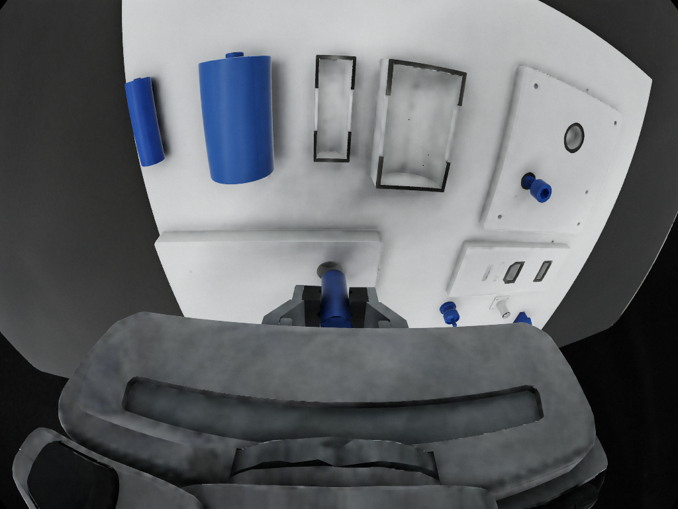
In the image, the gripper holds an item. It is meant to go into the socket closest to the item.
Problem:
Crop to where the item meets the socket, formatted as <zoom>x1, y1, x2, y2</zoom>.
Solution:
<zoom>280, 200, 430, 350</zoom>
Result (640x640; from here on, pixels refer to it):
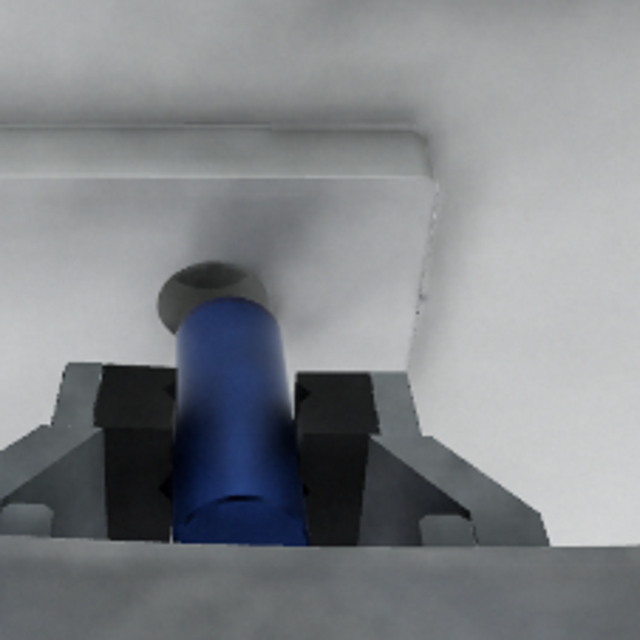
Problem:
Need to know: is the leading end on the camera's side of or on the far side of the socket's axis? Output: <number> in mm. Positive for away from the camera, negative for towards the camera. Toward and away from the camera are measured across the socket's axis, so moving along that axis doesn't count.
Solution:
4.0
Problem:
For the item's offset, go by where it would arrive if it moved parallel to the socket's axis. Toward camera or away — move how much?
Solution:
4.0 mm toward the camera.
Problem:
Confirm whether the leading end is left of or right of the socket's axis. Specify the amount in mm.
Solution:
right, 2.0 mm
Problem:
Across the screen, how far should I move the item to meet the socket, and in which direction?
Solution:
2.0 mm to the left
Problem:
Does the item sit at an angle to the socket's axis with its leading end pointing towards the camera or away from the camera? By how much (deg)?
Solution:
away, 13 degrees
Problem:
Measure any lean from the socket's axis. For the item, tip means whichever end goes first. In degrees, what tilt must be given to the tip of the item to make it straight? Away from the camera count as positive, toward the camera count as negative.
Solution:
-13°
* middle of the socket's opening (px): (213, 305)
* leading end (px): (229, 341)
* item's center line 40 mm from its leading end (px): (237, 502)
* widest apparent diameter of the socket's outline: 110 px
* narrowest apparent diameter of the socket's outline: 83 px
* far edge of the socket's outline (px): (215, 346)
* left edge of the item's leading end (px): (175, 344)
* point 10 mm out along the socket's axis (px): (215, 350)
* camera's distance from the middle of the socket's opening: 18.7 cm
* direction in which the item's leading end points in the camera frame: [-0.04, -0.42, 0.91]
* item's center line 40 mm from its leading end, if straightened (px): (243, 552)
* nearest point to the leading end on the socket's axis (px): (214, 322)
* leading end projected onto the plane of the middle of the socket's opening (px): (227, 324)
